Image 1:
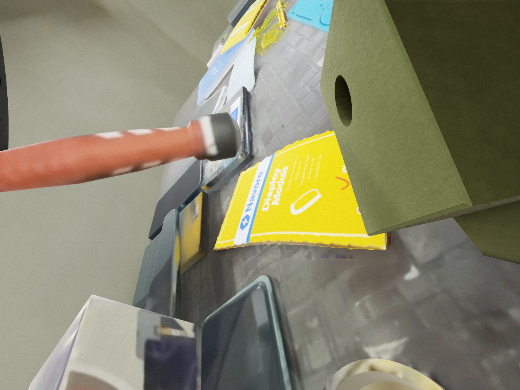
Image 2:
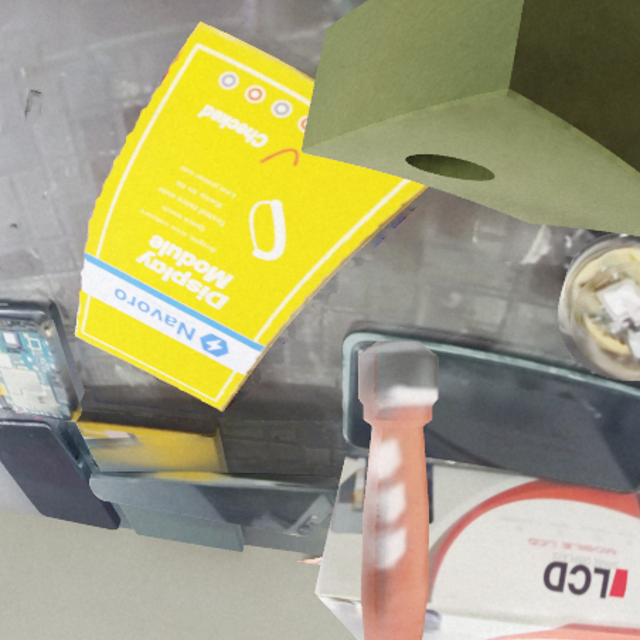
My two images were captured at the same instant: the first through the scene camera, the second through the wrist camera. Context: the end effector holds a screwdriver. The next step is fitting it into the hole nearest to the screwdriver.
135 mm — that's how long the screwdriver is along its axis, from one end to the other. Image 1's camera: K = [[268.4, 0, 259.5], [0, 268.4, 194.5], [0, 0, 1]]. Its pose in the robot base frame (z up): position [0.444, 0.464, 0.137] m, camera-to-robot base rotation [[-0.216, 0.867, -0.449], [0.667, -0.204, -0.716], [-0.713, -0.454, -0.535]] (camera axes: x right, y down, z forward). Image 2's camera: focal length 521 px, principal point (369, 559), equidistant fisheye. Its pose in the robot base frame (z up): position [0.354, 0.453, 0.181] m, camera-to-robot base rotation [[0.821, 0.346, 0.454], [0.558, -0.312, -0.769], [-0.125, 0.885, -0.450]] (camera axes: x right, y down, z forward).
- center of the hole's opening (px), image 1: (342, 101)
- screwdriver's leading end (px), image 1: (238, 133)
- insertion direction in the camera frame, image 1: [0.97, -0.23, -0.06]
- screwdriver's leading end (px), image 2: (398, 342)
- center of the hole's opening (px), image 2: (450, 167)
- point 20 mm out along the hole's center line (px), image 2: (431, 270)
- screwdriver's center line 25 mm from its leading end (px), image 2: (396, 470)
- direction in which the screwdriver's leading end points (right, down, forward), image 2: [0.01, -0.95, -0.32]
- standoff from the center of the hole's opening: 35 mm
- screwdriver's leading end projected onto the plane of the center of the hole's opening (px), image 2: (431, 168)
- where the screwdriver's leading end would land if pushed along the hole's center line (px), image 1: (339, 108)
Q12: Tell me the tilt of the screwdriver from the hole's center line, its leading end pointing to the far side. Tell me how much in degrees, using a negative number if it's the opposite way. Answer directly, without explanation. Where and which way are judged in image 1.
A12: 13
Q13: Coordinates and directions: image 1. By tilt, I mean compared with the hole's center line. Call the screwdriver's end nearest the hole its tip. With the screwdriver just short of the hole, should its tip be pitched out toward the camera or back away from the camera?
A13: Out toward the camera
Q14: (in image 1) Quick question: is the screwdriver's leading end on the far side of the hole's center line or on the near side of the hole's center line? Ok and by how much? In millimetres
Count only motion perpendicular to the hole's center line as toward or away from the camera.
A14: 5 mm to the far side
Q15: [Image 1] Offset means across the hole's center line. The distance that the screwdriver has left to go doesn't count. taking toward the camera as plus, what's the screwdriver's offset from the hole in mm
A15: -5 mm
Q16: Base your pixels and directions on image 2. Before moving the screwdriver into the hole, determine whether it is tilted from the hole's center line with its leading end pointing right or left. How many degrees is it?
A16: 10° left
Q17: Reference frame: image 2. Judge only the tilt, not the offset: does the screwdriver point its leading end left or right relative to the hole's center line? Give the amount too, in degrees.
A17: 10° left
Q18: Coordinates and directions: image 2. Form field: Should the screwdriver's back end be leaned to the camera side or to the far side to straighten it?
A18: The back end should be leaned 11° to the far side.
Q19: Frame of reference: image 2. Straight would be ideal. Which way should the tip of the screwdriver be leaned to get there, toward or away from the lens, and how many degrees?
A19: Toward the lens, 11°
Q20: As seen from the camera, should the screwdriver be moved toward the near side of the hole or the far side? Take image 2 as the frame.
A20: near
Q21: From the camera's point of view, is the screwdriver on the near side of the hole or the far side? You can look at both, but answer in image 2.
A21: The far side.
